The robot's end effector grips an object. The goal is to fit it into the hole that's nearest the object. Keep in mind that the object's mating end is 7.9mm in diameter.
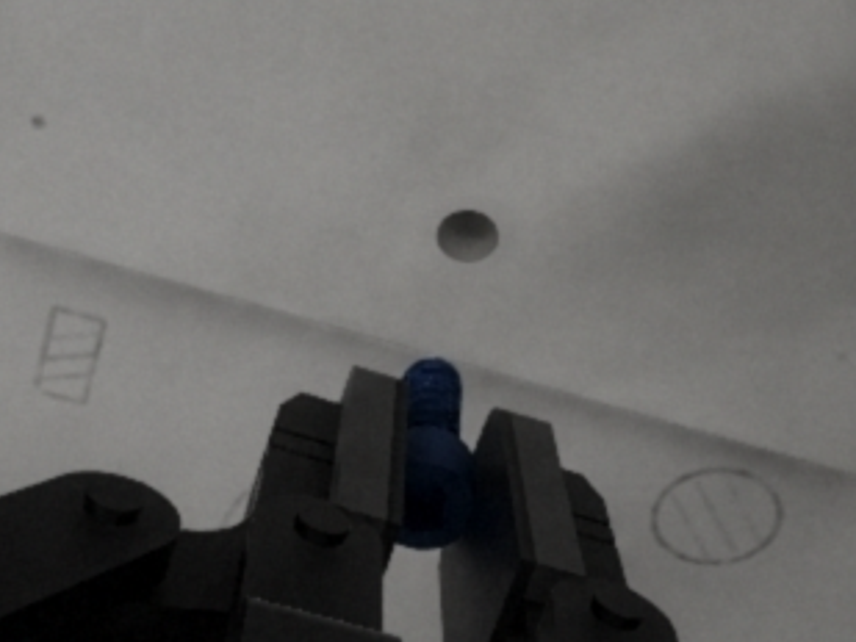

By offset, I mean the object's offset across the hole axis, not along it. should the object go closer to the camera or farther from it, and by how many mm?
closer to the camera, 3.3 mm
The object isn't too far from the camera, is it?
Yes, it is.
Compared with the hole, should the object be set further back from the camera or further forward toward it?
Further forward
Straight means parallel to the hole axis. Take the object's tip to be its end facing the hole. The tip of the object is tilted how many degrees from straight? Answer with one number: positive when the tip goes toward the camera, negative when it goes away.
-8°
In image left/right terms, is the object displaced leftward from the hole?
Yes
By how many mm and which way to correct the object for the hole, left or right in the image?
3.8 mm right
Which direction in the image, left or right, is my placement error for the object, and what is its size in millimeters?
Left, 3.8 mm
